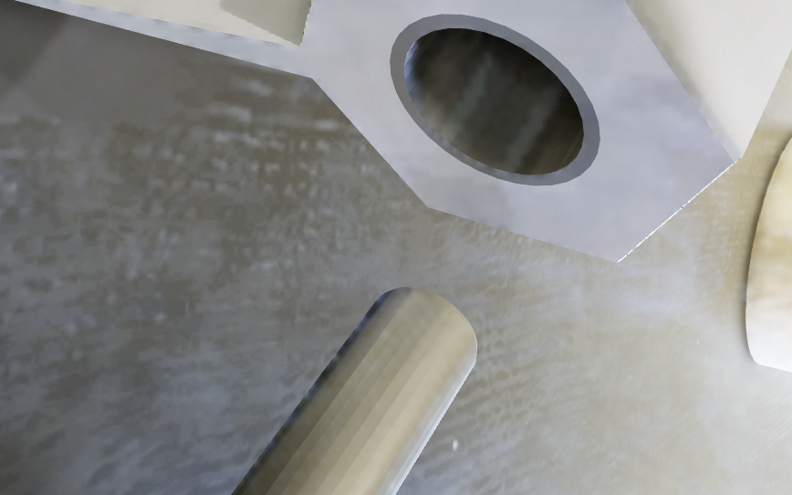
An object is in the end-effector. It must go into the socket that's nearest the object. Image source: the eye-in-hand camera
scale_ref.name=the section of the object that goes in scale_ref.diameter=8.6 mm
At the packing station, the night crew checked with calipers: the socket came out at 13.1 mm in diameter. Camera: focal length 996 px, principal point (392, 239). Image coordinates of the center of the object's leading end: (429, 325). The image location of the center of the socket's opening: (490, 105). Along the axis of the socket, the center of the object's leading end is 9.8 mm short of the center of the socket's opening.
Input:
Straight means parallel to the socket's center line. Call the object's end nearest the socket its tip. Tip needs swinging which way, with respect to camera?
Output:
Toward the camera.
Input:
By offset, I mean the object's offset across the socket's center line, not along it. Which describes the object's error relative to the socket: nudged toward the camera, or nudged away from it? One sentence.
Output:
It's nudged away from the camera.
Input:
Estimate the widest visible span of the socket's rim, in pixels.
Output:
198 px
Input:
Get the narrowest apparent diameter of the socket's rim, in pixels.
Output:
119 px
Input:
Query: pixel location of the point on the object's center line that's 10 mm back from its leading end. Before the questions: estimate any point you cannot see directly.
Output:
(363, 423)
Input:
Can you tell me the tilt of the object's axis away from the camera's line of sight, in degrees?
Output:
53.0 degrees
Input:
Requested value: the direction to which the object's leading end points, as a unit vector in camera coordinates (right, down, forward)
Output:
[0.47, -0.61, 0.64]
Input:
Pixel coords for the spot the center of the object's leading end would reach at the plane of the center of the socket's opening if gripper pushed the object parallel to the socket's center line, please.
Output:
(487, 227)
